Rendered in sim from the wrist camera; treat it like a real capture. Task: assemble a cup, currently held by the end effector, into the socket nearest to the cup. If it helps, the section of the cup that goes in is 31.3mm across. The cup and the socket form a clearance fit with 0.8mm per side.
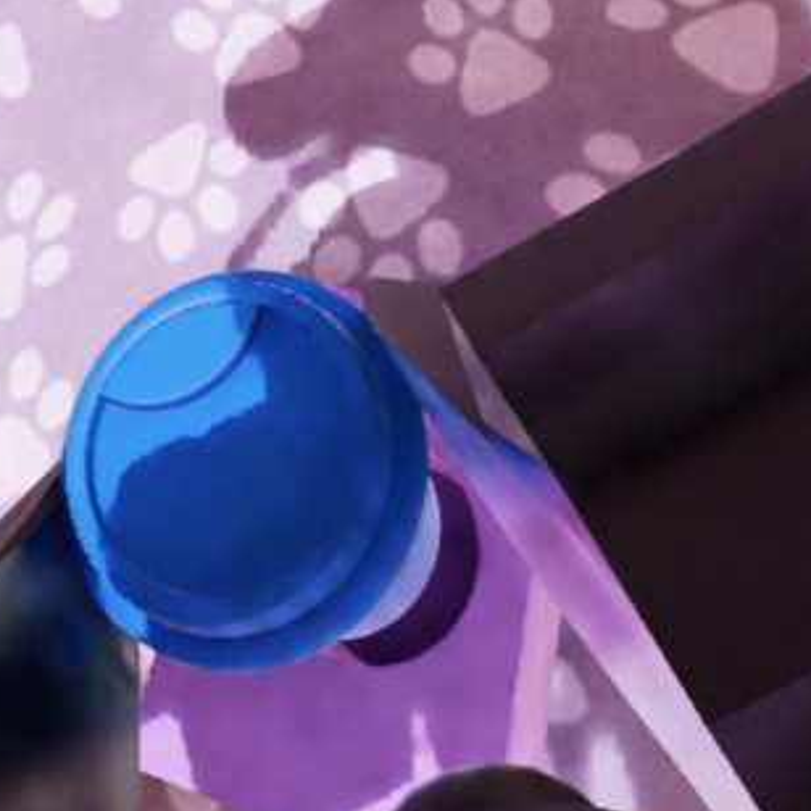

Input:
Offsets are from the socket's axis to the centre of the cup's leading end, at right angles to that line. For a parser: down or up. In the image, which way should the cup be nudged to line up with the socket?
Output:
up
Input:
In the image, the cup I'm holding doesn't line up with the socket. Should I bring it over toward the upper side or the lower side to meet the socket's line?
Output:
upper
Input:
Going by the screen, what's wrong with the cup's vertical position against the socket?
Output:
It's low
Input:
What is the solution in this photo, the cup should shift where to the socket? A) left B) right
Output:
A
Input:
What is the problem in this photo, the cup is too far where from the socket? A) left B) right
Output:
B
